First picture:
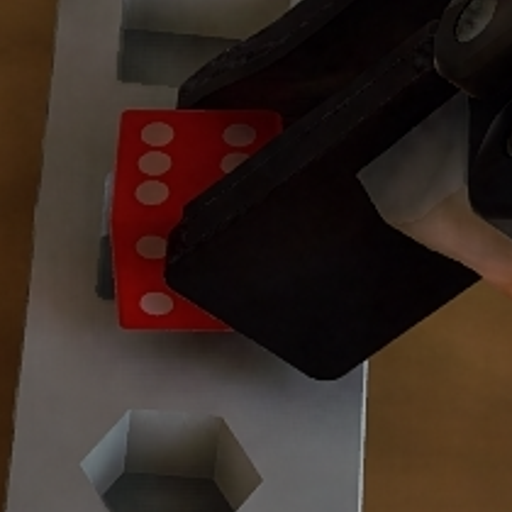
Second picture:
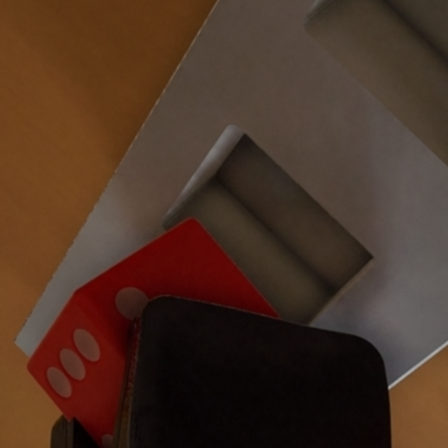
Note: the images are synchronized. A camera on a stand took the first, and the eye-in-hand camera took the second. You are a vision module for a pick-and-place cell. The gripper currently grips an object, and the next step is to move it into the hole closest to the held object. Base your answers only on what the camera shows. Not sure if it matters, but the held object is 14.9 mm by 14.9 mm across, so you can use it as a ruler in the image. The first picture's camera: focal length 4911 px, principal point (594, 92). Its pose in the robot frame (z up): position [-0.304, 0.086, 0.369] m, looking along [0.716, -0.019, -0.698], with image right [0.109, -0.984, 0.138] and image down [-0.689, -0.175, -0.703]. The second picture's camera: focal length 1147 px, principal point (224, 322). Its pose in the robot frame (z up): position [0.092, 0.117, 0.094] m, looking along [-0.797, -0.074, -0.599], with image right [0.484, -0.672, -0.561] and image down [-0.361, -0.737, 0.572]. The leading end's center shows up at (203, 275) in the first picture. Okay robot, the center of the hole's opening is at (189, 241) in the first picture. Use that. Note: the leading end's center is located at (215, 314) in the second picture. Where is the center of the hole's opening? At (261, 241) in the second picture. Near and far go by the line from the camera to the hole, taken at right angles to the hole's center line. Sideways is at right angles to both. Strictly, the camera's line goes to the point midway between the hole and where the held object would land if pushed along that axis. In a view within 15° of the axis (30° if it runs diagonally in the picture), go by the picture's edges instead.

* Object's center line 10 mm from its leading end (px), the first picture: (198, 200)
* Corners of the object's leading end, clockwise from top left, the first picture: (128, 217), (286, 219), (279, 334), (117, 333)
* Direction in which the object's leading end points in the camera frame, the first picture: [-0.01, 0.71, 0.70]
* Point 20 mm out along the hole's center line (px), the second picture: (122, 378)
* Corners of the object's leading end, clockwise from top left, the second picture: (195, 210), (306, 341), (233, 408), (135, 290)
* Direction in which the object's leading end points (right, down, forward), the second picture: [0.64, -0.48, 0.60]
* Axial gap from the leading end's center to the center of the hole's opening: 3.6 mm
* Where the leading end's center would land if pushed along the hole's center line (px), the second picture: (237, 292)
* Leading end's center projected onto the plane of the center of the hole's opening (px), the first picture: (199, 301)

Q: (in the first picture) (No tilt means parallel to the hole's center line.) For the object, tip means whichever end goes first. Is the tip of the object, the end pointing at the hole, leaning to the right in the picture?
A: Yes

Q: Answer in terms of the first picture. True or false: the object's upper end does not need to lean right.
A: false

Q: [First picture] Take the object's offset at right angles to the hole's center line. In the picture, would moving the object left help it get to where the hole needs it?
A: Yes

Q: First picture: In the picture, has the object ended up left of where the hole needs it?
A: No

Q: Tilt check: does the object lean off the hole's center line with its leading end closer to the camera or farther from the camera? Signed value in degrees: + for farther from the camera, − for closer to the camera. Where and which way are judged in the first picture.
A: -0.2

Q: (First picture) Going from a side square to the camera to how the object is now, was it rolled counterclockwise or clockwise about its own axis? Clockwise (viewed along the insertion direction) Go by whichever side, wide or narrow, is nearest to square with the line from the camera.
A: Clockwise

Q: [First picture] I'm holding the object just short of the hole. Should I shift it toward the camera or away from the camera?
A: I should shift it away from the camera.

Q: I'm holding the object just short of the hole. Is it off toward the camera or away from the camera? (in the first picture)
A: It's off toward the camera.

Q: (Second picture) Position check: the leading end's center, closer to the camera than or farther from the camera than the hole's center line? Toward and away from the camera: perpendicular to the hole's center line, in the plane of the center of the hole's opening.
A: Farther
